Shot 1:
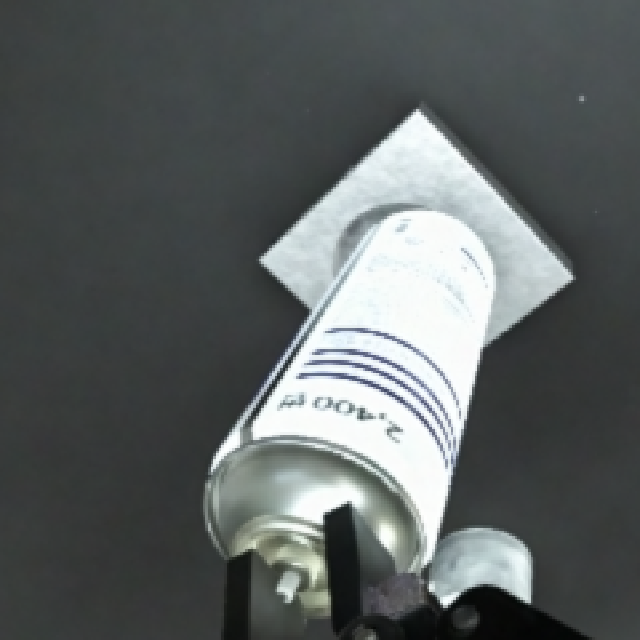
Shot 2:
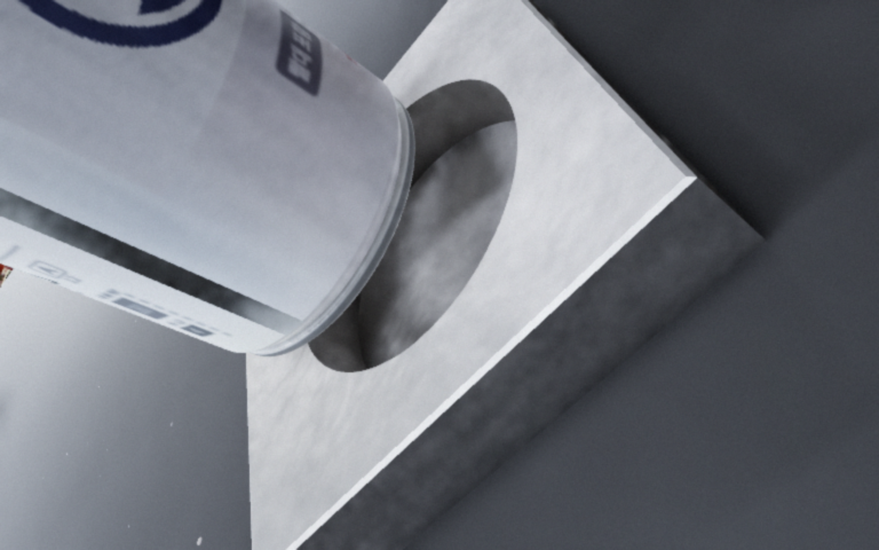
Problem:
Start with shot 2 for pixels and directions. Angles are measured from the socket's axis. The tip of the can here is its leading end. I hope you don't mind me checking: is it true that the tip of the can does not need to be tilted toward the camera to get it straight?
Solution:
No
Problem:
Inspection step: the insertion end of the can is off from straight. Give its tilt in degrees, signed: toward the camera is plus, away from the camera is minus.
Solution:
-4°
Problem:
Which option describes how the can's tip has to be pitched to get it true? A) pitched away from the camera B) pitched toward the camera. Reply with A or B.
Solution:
B
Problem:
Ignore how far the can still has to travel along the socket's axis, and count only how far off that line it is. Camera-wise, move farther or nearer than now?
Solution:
Nearer
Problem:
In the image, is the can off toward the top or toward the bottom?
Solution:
Bottom
